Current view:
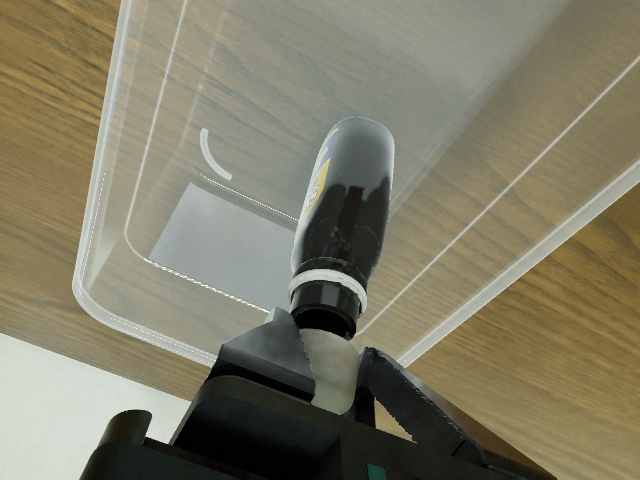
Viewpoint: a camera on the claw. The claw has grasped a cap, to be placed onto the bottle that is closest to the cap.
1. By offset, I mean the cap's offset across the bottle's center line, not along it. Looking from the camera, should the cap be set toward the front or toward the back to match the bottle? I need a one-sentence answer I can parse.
It should be set toward the front.
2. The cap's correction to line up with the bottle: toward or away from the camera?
Toward
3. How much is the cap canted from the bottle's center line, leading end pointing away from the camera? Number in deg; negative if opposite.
0
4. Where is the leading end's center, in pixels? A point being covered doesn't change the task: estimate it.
(316, 354)
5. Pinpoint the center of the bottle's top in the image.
(321, 326)
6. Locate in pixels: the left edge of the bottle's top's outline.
(287, 320)
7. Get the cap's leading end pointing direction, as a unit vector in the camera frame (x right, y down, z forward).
[0.16, -0.68, 0.72]
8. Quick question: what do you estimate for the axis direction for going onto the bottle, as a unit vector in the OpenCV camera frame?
[0.15, -0.68, 0.71]
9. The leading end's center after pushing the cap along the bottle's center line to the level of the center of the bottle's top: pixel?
(321, 331)
